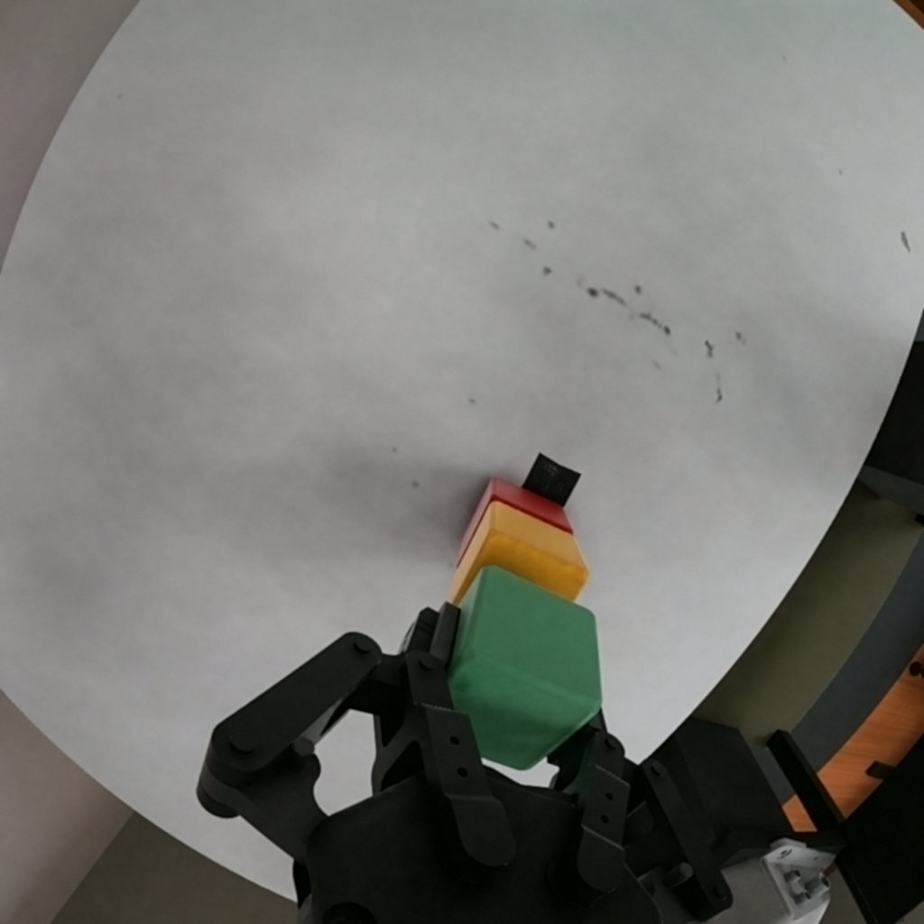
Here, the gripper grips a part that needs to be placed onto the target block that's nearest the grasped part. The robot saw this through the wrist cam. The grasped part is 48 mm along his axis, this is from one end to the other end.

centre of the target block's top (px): [517, 599]
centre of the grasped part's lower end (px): [513, 627]
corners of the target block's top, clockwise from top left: [491, 530], [591, 574], [539, 658], [444, 620]
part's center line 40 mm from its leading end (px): [502, 705]
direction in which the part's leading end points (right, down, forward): [0.17, -0.36, 0.92]
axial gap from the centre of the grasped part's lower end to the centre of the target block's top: 18.3 mm
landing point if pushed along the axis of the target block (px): [512, 605]
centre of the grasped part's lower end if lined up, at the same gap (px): [518, 620]

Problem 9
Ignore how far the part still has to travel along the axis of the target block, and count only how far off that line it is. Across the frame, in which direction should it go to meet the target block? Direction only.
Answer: right

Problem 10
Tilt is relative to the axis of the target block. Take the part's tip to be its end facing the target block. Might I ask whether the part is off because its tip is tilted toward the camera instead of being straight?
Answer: Yes

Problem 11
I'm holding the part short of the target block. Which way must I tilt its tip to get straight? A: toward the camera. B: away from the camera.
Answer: B

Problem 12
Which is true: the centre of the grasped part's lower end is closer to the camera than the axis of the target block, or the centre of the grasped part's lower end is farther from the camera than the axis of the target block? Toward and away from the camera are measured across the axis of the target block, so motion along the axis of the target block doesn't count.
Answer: farther

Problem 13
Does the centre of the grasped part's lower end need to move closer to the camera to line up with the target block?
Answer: yes

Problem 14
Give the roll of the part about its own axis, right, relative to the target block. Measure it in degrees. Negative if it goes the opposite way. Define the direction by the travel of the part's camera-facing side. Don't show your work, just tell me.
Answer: +1.8

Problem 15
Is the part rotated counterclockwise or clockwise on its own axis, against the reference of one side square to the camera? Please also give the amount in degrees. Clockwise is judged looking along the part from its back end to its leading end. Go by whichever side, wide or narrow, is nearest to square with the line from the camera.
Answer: clockwise, 23.2°

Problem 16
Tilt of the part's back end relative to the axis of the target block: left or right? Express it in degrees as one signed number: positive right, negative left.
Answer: -6.3

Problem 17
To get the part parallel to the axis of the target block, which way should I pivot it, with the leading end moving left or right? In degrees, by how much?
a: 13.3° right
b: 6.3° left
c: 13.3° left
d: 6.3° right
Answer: b

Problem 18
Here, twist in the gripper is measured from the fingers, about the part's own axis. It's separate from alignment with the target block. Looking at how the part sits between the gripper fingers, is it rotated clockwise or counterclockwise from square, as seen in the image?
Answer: Counterclockwise
